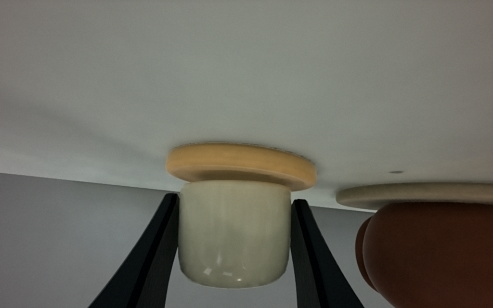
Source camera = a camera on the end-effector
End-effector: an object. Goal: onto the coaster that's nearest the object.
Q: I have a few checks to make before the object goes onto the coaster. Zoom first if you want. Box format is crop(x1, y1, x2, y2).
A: crop(130, 38, 400, 308)
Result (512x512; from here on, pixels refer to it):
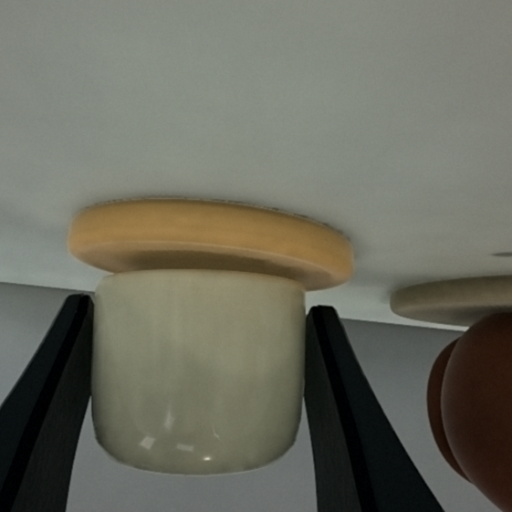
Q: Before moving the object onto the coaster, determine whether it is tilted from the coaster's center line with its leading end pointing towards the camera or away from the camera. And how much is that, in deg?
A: 0 degrees
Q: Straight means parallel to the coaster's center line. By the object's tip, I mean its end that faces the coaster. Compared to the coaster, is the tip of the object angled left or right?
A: Left.
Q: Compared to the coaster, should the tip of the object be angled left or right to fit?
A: Right.
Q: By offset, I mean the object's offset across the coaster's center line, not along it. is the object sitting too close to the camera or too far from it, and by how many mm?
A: too far from the camera, 3 mm
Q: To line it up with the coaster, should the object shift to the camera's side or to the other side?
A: the camera's side
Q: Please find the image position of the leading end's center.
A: (201, 285)
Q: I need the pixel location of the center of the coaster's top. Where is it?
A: (209, 268)
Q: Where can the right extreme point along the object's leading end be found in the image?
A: (302, 289)
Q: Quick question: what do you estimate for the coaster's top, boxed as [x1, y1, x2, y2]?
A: [67, 230, 353, 290]
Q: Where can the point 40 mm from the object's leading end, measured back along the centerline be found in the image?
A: (195, 450)
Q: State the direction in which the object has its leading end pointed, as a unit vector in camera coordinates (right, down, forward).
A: [0.03, -0.96, 0.29]
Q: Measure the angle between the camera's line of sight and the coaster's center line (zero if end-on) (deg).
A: 80 degrees
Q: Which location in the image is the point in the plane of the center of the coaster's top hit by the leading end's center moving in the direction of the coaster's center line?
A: (203, 270)
